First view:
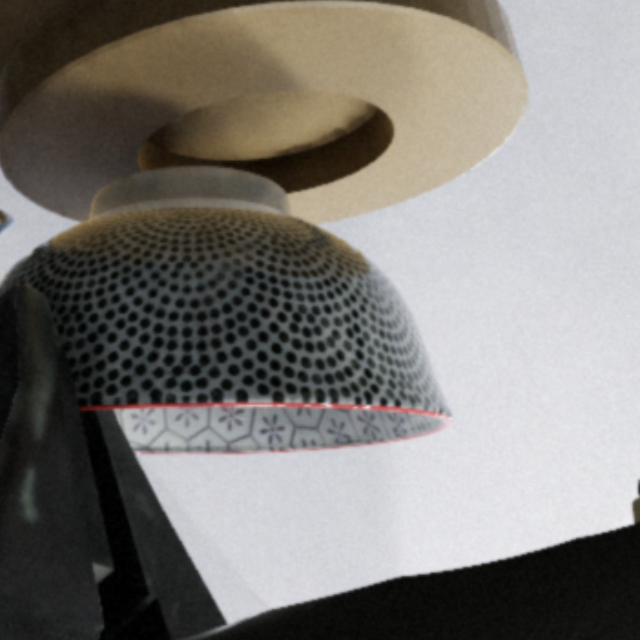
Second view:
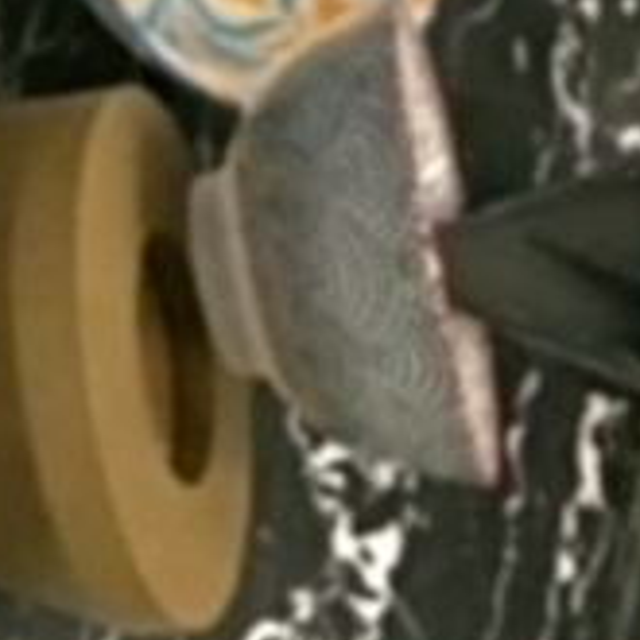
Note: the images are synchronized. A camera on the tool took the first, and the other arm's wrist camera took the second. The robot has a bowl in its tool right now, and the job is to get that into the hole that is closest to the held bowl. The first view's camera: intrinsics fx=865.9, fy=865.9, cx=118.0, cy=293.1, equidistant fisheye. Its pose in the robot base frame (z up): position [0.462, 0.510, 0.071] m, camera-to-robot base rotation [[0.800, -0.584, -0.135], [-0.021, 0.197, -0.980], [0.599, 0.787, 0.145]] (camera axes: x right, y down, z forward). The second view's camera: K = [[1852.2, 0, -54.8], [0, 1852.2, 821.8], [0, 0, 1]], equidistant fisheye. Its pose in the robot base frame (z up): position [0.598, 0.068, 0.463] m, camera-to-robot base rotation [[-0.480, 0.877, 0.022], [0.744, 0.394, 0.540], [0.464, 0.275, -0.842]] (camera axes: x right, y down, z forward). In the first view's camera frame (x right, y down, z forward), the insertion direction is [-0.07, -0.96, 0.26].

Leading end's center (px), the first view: (190, 202)
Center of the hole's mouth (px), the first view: (267, 151)
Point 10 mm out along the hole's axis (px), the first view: (272, 188)
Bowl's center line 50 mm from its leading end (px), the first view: (193, 404)
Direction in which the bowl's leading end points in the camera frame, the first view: [0.01, -0.97, 0.25]
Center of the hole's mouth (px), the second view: (177, 356)
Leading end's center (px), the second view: (217, 276)
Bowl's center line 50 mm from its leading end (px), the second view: (420, 241)
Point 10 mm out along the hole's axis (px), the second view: (217, 351)
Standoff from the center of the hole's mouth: 9.9 mm
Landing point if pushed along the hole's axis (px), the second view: (178, 281)
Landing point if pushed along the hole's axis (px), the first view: (186, 165)
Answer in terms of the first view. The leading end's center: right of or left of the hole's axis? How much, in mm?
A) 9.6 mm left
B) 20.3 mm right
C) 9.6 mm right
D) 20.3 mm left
D
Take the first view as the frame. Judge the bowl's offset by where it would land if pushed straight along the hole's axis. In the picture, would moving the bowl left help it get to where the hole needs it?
No
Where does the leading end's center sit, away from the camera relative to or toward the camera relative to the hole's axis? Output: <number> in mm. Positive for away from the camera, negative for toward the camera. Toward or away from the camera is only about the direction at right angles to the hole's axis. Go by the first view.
3.0
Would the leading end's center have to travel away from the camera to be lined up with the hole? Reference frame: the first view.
No
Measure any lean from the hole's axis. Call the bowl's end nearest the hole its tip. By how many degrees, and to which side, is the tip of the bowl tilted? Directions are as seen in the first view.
4° to the right
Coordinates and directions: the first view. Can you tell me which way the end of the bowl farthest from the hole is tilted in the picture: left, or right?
Left
